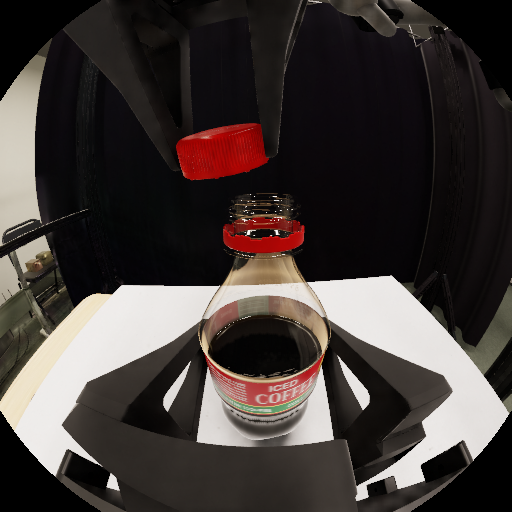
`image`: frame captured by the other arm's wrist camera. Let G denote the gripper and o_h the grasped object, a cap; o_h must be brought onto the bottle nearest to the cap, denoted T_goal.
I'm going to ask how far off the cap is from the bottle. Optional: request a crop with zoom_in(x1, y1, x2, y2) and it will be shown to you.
zoom_in(100, 0, 360, 260)
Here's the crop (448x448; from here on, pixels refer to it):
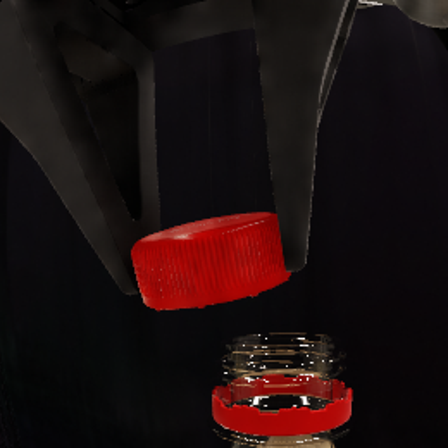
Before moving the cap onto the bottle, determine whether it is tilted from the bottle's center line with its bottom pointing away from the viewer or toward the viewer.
away
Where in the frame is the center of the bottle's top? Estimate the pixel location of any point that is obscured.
(280, 337)
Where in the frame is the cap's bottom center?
(216, 283)
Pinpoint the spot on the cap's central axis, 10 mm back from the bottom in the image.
(207, 236)
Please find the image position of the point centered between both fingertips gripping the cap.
(215, 277)
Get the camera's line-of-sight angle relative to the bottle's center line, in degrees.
83
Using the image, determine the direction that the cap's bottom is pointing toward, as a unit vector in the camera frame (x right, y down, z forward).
[0.13, 0.74, 0.66]
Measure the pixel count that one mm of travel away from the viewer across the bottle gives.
0.7
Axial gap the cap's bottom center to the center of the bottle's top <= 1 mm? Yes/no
no
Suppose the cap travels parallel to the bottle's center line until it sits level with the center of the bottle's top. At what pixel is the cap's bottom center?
(220, 340)
